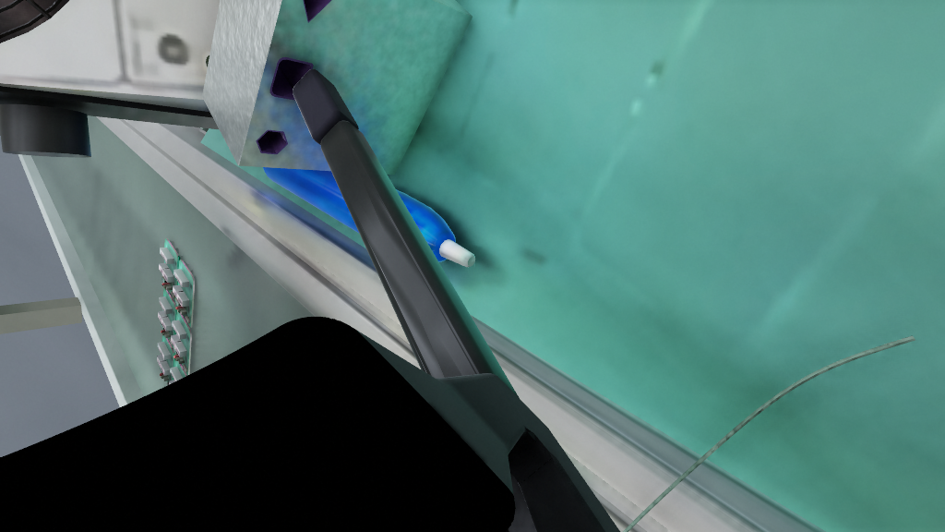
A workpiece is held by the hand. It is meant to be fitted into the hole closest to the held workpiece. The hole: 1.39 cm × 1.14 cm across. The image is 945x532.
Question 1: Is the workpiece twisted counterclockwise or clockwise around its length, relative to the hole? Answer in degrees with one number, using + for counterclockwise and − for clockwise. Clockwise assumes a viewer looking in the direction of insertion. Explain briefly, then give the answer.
Across its leading end, its midline runs from [300, 97] to [322, 74]
Matched to the hole, that would run from [307, 101] to [315, 71]
So it's rolled about 25° clockwise
Answer: -25

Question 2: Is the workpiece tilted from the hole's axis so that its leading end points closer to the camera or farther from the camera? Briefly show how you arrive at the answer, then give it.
If it were straight, the workpiece would be seen about 38° from end-on
It's seen about 24° from end-on
Its tail end leans 38 - 24 = 14° closer to the camera, so its leading end points farther from the camera
Answer: farther

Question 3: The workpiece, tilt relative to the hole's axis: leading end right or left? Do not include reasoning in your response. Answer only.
right

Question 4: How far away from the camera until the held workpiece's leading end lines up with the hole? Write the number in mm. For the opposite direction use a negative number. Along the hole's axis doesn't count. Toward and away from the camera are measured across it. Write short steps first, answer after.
Leading end at [311, 86], hole at [291, 79]
Gap along the axis ≈ 3.6 mm
Pushed straight in, it lands at [307, 80]
Its miss has a component of 9.8 px farther from the camera
Scale that way ≈ 2.51 px/mm
Offset = 9.8 / 2.51 = 3.9 mm
Answer: -3.9

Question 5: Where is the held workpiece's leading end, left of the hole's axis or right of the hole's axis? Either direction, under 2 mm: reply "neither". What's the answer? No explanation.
right

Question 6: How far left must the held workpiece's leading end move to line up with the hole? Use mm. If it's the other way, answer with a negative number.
4.6
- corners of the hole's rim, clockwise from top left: [280, 58], [311, 65], [300, 99], [270, 94]
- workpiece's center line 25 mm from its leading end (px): [327, 117]
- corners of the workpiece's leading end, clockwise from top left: [311, 65], [332, 83], [311, 106], [289, 89]
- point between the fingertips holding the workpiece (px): [480, 433]
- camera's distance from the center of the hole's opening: 19.1 cm
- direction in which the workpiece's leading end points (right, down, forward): [-0.43, -0.65, 0.63]
